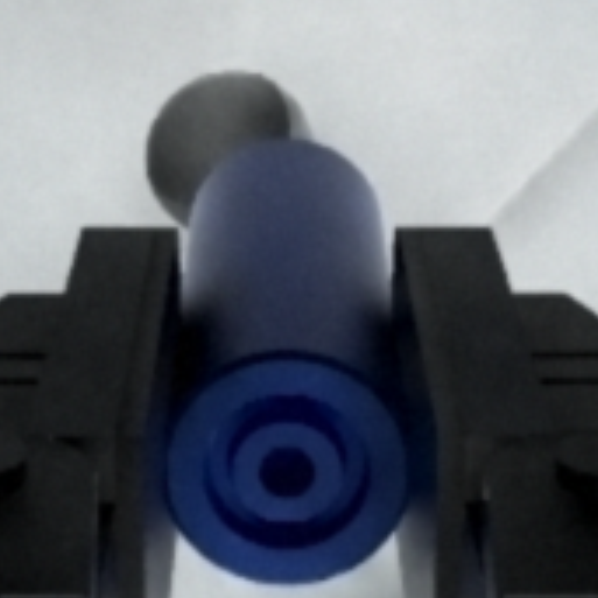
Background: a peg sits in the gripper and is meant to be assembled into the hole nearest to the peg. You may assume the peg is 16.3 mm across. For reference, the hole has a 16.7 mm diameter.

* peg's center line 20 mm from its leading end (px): (286, 312)
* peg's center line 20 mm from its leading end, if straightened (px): (332, 285)
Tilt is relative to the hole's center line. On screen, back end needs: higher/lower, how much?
Higher, 6°
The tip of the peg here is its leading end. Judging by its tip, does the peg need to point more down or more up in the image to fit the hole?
down
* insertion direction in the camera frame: [-0.17, -0.15, 0.97]
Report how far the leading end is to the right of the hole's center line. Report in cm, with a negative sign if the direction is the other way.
-0.05
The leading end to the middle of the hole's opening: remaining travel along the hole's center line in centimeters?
Unclear when looking along the axis: probably 1.60 to 3.90 cm. A look from the side would settle it.
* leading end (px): (286, 229)
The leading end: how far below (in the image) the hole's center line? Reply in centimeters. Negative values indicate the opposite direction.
0.01
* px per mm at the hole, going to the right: 10.0
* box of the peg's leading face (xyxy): [190, 136, 382, 319]
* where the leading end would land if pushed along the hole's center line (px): (225, 156)
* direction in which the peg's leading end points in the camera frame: [0.00, -0.25, 0.97]
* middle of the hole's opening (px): (230, 155)
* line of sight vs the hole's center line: 14°
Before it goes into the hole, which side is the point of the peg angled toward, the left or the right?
It's angled toward the right.
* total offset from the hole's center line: 0.05 cm
